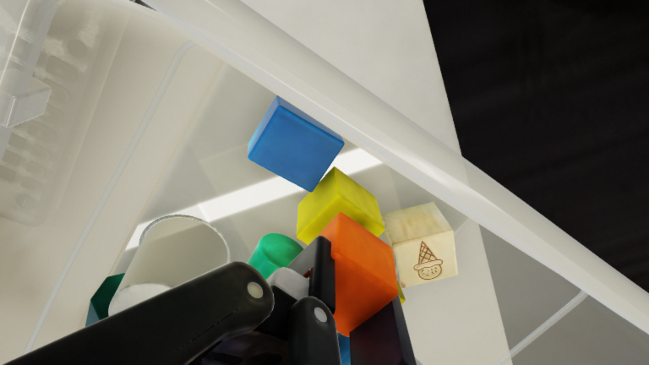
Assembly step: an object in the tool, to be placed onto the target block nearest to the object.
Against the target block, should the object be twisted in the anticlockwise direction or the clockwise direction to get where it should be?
clockwise
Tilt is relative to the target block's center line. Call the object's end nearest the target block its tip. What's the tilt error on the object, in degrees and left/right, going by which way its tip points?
7.5° right
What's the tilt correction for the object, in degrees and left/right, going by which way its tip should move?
7.5° left
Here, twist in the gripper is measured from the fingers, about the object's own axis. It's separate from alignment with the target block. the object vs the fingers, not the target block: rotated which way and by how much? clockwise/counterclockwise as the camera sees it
counterclockwise, 4.6°
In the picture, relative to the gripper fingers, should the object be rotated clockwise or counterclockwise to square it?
It should be rotated clockwise.
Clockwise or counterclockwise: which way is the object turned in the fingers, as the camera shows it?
counterclockwise
